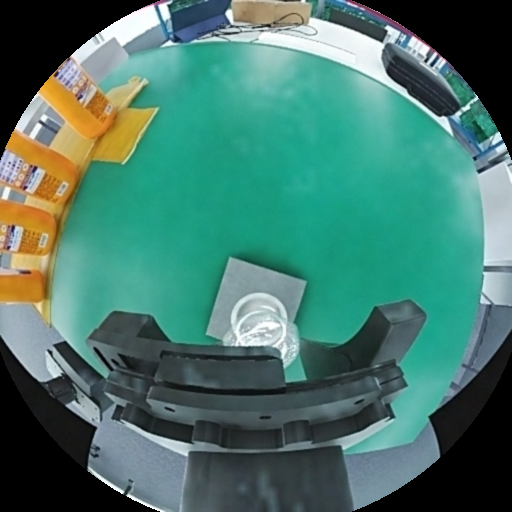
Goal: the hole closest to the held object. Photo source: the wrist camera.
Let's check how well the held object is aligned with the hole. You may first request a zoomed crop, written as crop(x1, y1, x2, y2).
crop(220, 280, 320, 380)
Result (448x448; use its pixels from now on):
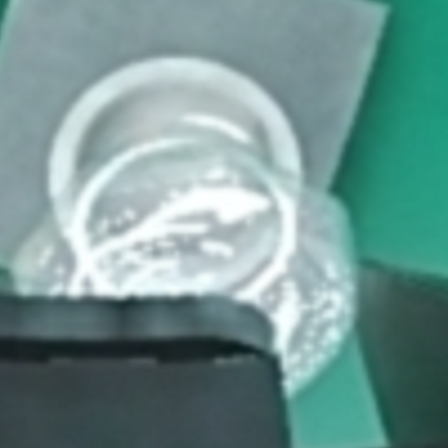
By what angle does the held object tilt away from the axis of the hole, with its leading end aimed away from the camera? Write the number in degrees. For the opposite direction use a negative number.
-17
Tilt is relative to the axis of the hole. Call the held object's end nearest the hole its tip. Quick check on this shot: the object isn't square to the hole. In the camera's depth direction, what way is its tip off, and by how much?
Toward the camera, 17°
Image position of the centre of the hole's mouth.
x=175, y=182
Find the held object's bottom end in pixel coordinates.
x=181, y=198
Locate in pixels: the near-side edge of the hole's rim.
x=170, y=77
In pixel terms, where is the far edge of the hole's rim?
x=180, y=279
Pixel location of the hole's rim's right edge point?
x=281, y=175
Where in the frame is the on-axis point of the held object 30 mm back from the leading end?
x=188, y=280
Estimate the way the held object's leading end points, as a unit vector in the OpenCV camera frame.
[-0.02, -0.21, 0.98]
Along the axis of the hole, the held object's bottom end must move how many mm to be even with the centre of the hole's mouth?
Hard to tell from nearly end-on: about 0 to 18 mm. A side view would settle it.
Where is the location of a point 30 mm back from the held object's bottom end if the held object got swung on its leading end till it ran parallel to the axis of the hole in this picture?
x=184, y=240
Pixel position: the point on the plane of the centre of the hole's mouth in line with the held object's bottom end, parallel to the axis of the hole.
x=181, y=190
